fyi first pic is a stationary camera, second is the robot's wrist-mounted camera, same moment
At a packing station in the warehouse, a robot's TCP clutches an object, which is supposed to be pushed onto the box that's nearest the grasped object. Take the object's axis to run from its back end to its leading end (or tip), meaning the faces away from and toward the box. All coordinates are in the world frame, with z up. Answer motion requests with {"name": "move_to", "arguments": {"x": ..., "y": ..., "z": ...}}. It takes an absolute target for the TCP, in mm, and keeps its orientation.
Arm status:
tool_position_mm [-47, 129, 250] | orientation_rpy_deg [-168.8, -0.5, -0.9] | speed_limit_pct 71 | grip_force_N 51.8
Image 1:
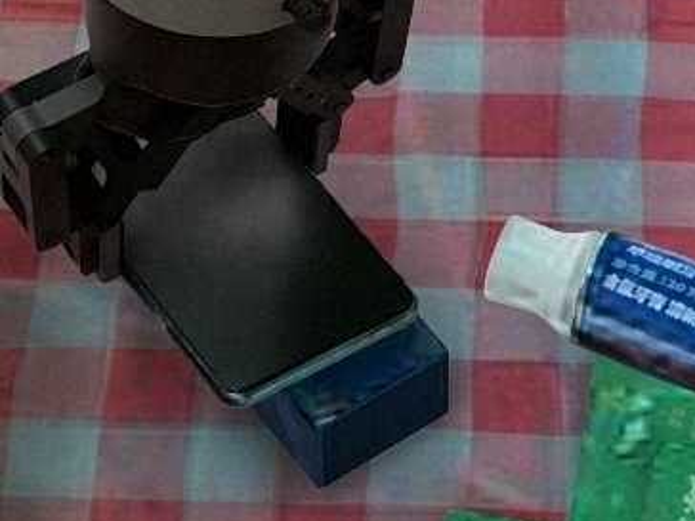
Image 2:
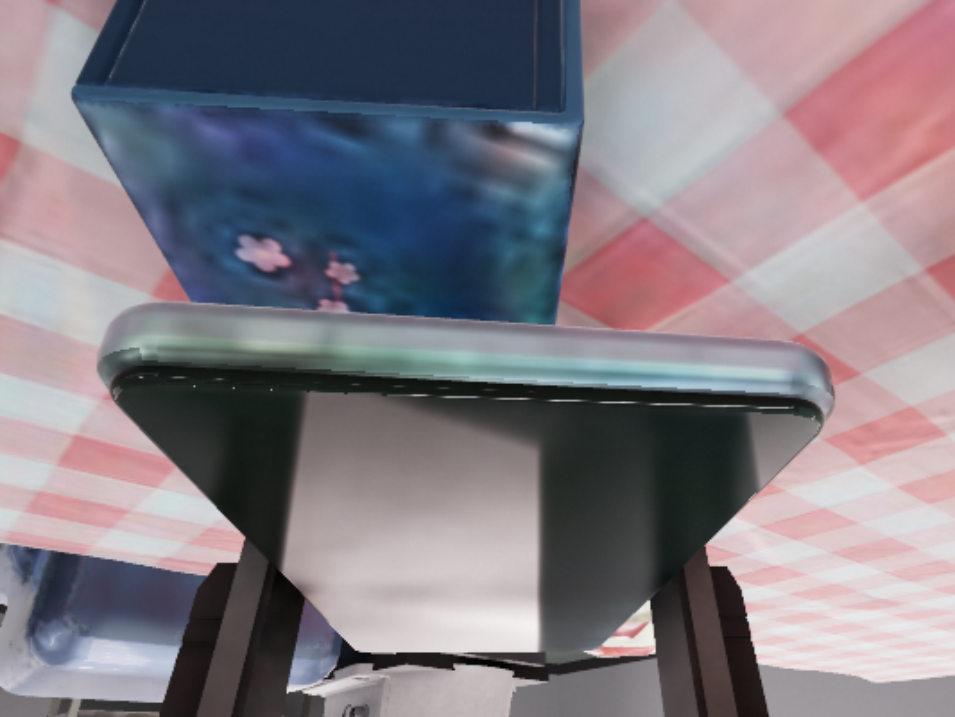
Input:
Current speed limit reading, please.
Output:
71%
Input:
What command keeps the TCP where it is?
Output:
{"name": "move_to", "arguments": {"x": -47, "y": 129, "z": 250}}
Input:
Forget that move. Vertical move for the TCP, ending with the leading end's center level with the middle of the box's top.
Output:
{"name": "move_to", "arguments": {"x": -47, "y": 129, "z": 229}}
